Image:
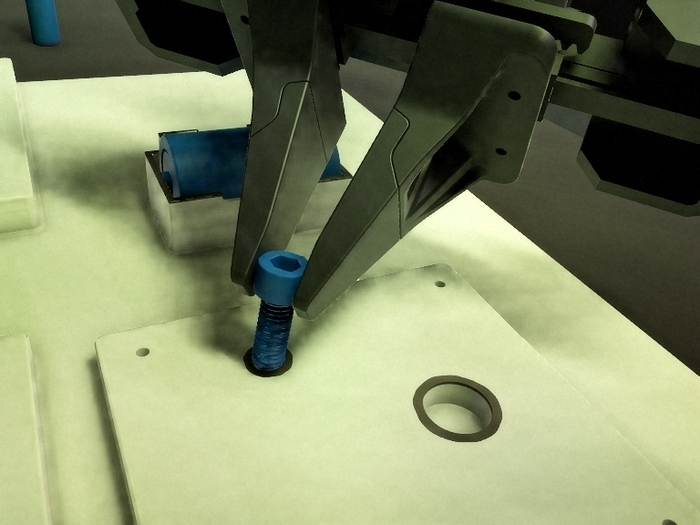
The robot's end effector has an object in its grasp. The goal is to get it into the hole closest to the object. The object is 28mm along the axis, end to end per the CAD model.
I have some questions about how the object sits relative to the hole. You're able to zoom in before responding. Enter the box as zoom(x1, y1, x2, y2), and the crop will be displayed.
zoom(170, 240, 360, 430)
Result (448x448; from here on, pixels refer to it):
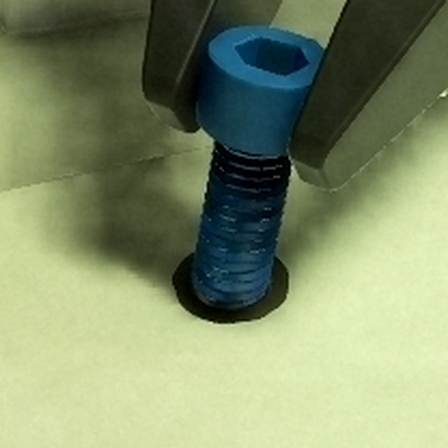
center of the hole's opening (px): (231, 281)
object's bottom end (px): (229, 284)
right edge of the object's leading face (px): (267, 288)
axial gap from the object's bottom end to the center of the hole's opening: 2.0 mm
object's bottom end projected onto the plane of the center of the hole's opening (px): (228, 297)

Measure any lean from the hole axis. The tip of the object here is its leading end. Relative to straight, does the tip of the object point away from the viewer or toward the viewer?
toward

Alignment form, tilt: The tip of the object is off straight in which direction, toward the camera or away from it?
The tip is off straight by 7° toward the camera.

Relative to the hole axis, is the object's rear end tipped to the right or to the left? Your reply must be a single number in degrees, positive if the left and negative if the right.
-8

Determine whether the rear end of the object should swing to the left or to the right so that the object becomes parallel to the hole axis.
left

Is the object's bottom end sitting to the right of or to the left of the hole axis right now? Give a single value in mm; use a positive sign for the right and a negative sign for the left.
-0.3

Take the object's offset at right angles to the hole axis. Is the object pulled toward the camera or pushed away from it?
pulled

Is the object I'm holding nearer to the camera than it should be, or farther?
It's nearer than it should be.
